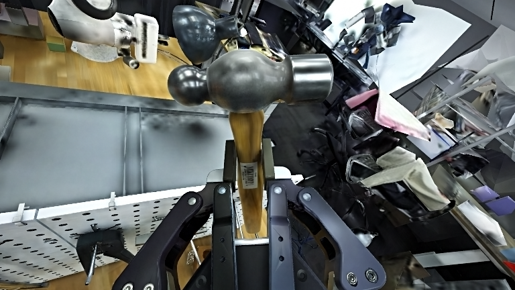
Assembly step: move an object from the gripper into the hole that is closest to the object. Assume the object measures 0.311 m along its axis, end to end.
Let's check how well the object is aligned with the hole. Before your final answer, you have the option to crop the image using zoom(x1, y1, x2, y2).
zoom(160, 160, 290, 290)
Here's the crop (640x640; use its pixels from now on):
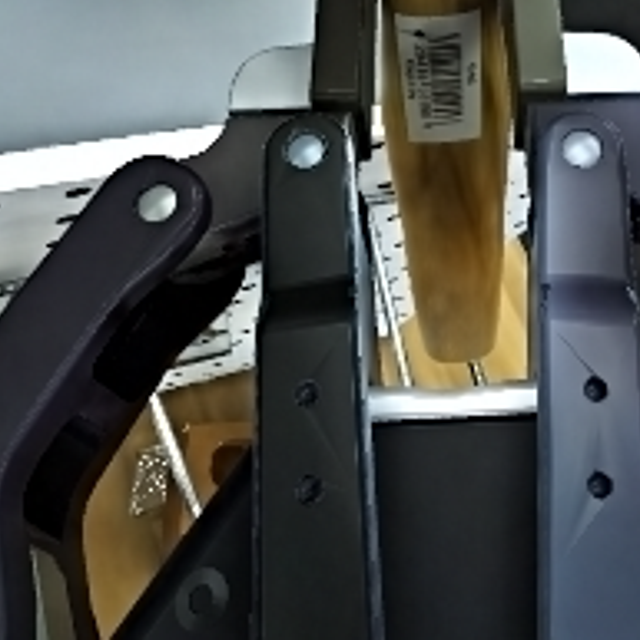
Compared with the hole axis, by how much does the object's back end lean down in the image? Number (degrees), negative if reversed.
-13
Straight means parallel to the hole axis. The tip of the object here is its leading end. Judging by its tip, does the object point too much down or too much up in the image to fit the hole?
down
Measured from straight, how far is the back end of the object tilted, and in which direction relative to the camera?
23°, toward the camera
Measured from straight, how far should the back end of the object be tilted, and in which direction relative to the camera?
23°, away from the camera
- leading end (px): (459, 332)
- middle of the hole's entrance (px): (239, 463)
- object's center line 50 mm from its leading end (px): (456, 290)
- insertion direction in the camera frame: [-0.44, 0.57, 0.69]
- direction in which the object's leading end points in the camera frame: [0.00, 0.63, 0.78]
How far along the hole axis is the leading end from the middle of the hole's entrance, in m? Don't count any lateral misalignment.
Unclear at this size: probably 0.276 to 0.342 m. A closer look would help.
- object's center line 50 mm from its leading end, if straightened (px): (523, 293)
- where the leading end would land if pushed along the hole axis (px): (239, 463)
